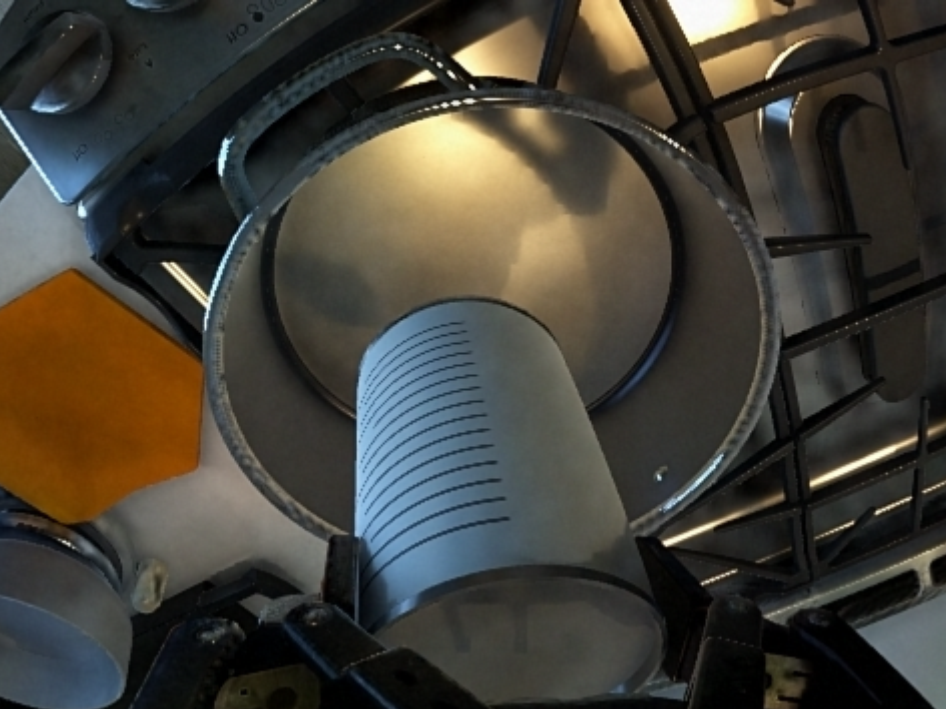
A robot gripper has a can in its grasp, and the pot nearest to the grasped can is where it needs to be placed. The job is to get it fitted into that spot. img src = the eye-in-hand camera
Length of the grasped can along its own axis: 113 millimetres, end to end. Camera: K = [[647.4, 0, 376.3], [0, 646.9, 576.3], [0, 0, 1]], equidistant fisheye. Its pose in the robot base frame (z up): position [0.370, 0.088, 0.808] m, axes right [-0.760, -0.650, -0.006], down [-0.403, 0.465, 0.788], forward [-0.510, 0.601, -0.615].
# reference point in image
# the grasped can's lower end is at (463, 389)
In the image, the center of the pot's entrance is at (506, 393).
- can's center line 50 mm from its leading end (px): (481, 487)
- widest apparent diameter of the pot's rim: 556 px
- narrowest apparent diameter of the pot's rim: 460 px
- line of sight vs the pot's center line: 37 degrees
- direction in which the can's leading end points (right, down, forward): [-0.01, -0.78, 0.63]
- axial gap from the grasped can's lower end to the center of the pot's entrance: 0.88 cm
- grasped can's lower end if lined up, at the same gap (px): (509, 407)
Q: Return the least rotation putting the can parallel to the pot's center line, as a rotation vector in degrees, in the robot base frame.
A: [-1, 0, 0]
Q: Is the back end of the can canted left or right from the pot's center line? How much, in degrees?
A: right, 1 degree
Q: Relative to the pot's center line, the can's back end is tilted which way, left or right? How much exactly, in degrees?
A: right, 1 degree
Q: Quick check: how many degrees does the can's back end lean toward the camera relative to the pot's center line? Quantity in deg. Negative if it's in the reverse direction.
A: 1
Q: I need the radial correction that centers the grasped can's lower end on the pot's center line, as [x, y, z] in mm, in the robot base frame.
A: [-18.0, -5.8, 0.0]
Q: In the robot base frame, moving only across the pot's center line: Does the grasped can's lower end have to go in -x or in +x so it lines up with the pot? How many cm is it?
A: -x, 1.80 cm
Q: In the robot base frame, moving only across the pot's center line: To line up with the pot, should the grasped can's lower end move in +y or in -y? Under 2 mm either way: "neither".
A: -y
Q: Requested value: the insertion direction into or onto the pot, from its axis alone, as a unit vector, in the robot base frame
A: [0.00, 0.00, -1.00]
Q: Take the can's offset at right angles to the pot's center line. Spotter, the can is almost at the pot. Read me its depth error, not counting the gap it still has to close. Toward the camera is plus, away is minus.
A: +11.7 mm
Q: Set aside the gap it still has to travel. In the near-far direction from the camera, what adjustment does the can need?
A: Move it farther from the camera.
